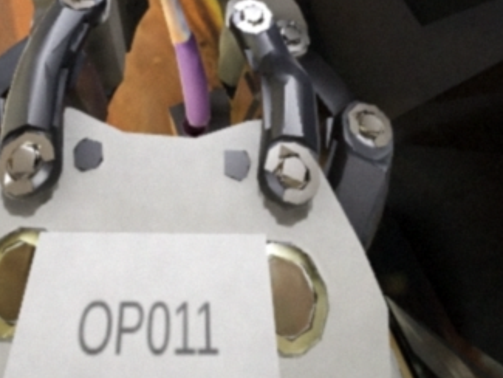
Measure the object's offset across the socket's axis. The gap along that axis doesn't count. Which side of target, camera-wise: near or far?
Far.

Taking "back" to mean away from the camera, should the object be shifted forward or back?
forward

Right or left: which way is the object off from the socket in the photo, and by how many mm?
Right, 2.6 mm
